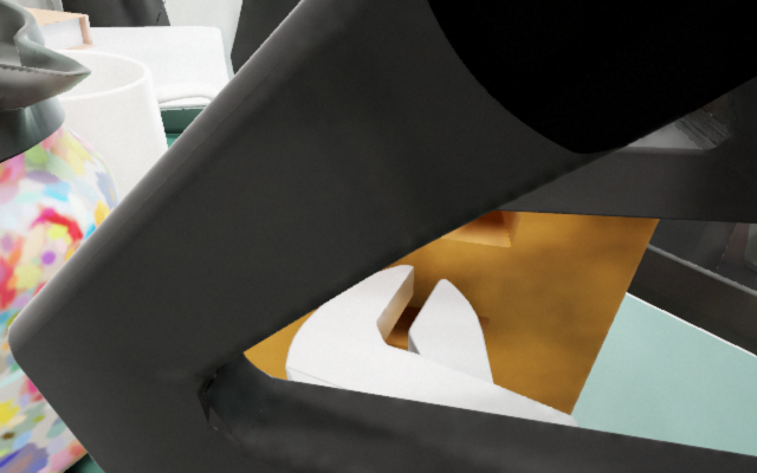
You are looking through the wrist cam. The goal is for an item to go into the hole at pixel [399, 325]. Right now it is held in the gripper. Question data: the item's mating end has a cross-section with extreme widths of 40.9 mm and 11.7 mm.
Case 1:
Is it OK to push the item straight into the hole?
No. Tilt the item's rear end 13 deg nearer to the camera, pivoting on its leading end. Twist it 8 deg clockwise, as seen from its rear end. Move the item 15.3 mm further from the camera. Then push it straight in.
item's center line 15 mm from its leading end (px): [398, 334]
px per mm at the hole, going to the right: 4.2
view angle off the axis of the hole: 40 deg
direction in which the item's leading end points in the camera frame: [0.05, -0.69, 0.72]
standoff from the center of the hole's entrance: 2.4 mm
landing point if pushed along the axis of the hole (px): [400, 272]
